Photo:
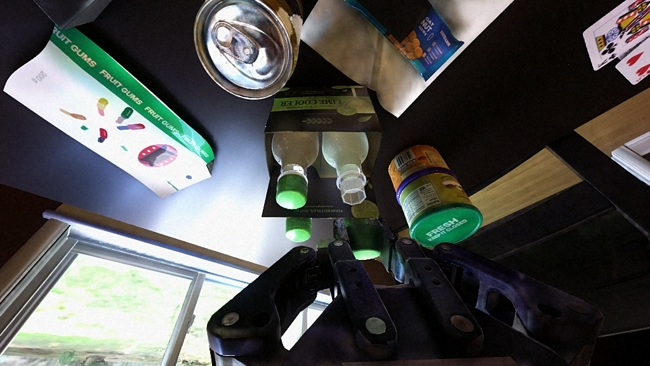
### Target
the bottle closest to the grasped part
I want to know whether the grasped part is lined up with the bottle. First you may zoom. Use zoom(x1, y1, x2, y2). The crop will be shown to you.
zoom(320, 160, 440, 280)
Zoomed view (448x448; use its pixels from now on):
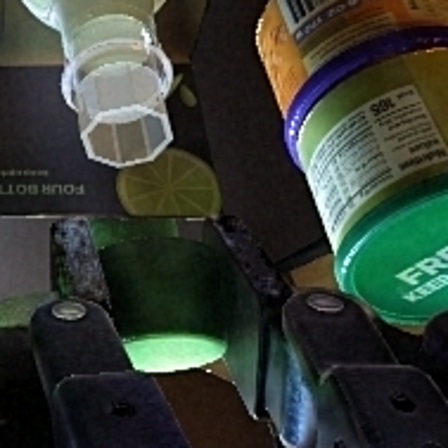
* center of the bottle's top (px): (127, 136)
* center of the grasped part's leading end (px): (149, 263)
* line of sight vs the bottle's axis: 49°
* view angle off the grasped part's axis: 69°
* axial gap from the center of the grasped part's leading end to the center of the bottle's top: 34.5 mm
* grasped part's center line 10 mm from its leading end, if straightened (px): (158, 309)
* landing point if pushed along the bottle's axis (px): (126, 130)

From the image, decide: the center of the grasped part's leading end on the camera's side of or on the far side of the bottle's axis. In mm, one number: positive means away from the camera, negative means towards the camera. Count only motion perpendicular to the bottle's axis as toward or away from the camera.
-2.2

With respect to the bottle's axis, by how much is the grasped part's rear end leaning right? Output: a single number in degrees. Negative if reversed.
-3

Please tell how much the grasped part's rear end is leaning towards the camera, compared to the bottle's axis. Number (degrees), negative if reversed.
-12

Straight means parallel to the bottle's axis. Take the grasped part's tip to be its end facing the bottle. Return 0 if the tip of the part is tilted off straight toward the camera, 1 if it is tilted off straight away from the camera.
0
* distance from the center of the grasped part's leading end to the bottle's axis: 2.2 mm
